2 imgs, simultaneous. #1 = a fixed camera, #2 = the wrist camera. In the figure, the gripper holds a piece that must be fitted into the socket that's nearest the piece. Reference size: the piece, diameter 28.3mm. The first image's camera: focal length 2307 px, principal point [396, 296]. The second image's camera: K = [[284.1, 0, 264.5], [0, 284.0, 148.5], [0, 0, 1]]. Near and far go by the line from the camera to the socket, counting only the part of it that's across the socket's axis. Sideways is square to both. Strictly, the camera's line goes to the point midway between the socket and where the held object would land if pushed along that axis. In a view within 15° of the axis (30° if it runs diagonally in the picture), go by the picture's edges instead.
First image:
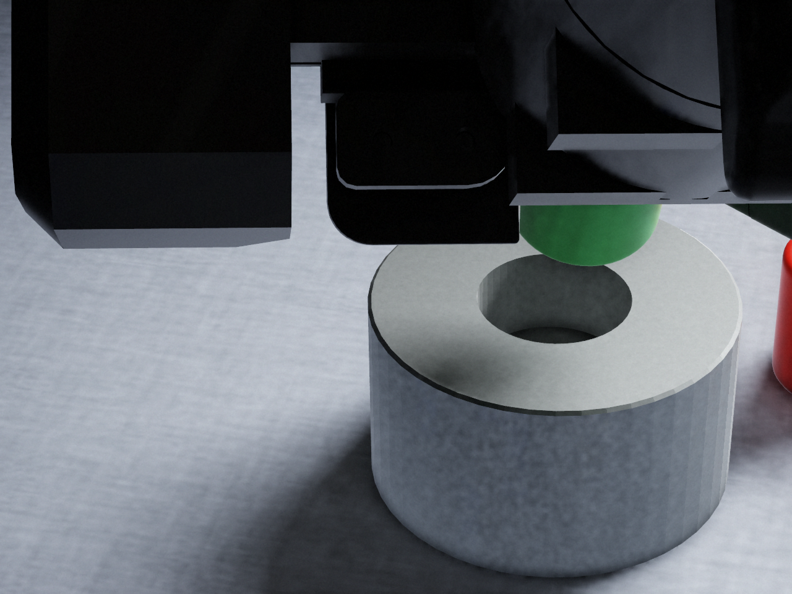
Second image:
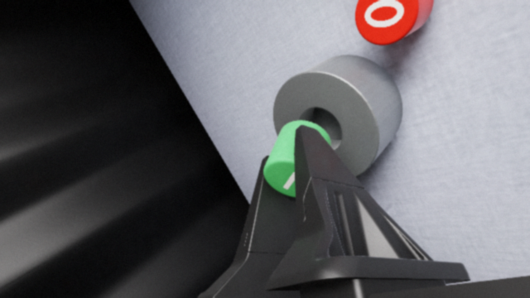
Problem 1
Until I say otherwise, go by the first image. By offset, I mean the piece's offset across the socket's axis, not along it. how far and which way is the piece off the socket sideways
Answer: 4.7 mm right

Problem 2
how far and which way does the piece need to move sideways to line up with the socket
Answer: 4.7 mm left

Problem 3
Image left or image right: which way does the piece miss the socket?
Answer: Image right

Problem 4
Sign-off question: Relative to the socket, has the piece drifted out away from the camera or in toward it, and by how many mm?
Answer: Out away from the camera, 1.4 mm

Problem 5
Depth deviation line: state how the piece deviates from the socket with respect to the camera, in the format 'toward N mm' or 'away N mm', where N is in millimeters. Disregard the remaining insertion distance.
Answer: away 1.4 mm

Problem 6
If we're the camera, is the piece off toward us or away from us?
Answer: away from us

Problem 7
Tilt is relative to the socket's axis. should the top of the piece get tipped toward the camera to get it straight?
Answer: no

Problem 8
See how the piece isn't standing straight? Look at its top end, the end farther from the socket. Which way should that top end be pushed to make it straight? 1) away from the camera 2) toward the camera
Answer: 1

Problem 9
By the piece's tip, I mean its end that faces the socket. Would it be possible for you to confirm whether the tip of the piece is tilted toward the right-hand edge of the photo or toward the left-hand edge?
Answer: It is tilted toward the left-hand edge.

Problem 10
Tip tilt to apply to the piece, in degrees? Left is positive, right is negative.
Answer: -5°

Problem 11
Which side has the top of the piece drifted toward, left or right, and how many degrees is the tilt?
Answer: Right, 5°
